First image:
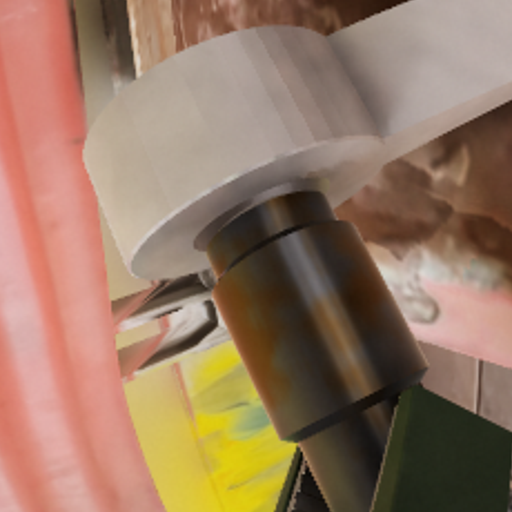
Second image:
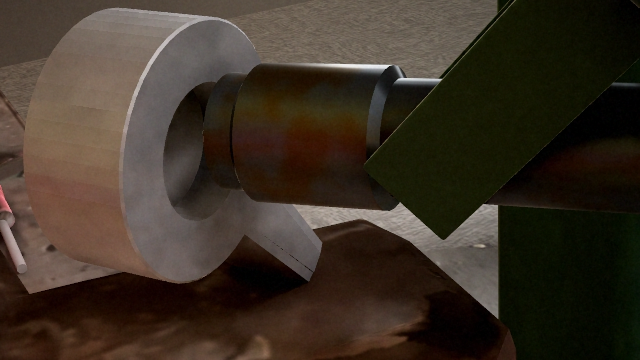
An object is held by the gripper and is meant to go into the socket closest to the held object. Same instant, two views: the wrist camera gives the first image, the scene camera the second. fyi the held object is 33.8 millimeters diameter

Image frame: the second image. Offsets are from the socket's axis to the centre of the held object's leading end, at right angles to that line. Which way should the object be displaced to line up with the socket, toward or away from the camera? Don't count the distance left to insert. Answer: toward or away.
toward

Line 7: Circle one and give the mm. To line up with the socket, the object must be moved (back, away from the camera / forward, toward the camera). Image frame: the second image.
Forward, toward the camera, 2.9 mm

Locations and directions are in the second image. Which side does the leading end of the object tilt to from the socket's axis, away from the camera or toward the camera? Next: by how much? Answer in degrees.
4 degrees toward

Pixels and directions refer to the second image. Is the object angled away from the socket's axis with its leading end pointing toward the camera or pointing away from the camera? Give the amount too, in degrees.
4 degrees toward

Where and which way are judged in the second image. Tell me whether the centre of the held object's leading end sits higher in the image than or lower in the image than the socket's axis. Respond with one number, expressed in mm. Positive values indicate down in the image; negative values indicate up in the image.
-5.9

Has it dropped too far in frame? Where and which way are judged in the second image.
No

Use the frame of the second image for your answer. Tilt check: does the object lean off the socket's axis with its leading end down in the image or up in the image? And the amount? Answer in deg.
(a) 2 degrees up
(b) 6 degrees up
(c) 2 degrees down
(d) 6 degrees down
d

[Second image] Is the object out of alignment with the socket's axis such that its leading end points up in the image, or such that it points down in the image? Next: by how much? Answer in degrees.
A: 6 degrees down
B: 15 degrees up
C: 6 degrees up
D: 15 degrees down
A

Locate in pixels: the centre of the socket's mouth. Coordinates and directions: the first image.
(262, 215)

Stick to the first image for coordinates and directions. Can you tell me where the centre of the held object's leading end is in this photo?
(263, 220)

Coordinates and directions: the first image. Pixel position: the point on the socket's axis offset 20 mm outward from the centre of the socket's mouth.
(300, 293)

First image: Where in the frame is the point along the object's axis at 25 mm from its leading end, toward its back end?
(314, 322)

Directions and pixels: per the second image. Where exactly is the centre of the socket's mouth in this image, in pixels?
(204, 151)

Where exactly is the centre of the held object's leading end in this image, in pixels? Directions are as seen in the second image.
(224, 130)

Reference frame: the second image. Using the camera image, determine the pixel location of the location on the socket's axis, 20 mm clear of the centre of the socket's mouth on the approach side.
(274, 163)

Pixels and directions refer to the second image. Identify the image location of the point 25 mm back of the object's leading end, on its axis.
(317, 135)

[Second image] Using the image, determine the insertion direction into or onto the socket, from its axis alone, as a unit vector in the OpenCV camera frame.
[-0.88, -0.15, 0.45]

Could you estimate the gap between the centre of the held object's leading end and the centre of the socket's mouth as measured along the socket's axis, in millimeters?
2.8

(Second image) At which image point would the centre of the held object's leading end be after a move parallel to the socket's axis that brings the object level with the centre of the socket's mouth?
(214, 129)

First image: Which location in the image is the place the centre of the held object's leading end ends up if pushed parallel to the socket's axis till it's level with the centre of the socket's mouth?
(258, 209)
